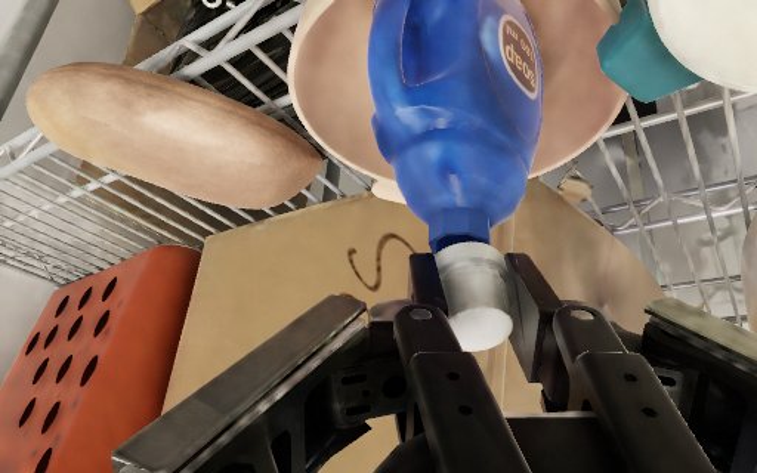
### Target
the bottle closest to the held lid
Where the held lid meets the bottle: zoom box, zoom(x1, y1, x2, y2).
zoom(370, 230, 570, 430)
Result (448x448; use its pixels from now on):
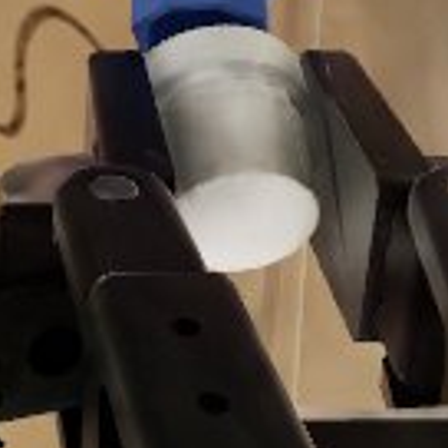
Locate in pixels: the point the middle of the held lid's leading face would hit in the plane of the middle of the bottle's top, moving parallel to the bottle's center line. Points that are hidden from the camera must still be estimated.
[212, 38]
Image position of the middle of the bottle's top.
[200, 36]
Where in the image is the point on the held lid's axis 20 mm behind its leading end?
[236, 205]
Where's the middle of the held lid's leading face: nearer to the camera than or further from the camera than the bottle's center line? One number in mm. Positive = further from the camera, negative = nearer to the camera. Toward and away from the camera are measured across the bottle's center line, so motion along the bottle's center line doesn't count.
0.4
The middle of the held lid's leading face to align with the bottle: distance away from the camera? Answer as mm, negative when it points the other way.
-0.4
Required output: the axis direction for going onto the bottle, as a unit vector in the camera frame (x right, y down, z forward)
[0.08, -0.88, 0.46]
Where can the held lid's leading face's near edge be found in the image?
[207, 24]
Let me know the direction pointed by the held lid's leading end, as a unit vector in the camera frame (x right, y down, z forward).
[-0.04, -0.68, 0.73]
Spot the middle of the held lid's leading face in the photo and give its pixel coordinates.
[211, 88]
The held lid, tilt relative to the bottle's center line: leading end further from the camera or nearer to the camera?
Further
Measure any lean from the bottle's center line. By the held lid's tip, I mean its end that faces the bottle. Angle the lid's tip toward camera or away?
toward
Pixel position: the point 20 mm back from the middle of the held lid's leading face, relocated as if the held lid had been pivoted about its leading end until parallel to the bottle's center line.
[210, 230]
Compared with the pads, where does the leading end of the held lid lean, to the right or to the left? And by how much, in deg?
Left, 2 deg
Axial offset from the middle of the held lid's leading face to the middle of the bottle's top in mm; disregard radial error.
7.7 mm
